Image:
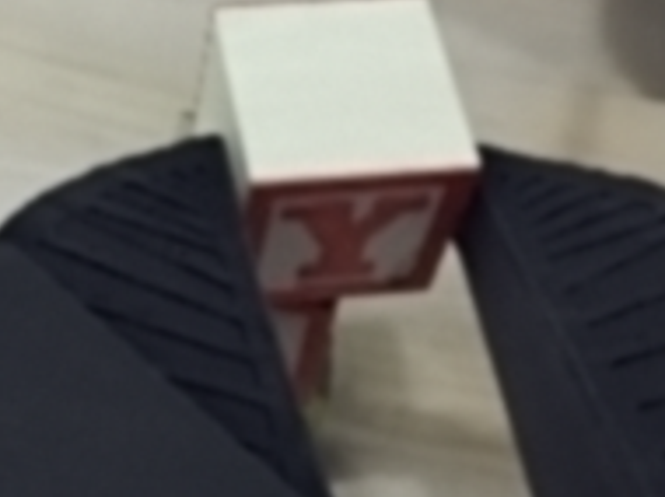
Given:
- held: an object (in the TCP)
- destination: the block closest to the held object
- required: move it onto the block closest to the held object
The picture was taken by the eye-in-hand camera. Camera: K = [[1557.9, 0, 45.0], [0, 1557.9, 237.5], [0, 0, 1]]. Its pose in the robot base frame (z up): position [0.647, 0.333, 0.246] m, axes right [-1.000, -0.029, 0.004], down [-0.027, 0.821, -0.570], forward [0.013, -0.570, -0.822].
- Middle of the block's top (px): (255, 205)
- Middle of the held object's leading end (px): (306, 211)
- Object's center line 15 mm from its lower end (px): (323, 149)
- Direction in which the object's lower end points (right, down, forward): [-0.02, 0.56, 0.83]

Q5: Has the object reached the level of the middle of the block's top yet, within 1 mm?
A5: No
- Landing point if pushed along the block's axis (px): (302, 228)

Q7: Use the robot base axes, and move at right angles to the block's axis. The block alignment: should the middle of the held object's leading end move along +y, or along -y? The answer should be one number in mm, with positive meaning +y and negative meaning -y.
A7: -3.9

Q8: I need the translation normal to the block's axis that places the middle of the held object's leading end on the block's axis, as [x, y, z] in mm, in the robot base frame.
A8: [6.6, -3.9, 0.0]

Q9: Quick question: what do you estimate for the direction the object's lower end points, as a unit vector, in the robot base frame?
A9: [0.02, -0.01, -1.00]

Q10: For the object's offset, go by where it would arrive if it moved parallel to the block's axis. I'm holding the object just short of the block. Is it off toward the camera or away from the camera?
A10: It's off toward the camera.

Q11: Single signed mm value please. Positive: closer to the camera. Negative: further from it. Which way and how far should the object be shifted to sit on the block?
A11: -2.3

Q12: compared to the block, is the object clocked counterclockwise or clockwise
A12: counterclockwise

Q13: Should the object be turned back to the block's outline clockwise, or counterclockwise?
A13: clockwise

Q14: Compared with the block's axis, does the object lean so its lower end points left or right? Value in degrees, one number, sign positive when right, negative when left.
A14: -1.2

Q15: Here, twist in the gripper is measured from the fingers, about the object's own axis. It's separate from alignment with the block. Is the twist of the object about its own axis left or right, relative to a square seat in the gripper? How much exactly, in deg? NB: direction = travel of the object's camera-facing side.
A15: 5.5° right

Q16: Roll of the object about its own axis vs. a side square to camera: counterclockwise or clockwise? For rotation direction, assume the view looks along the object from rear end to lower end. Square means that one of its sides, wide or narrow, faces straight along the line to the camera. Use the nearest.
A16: Counterclockwise
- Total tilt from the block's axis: 1.4°
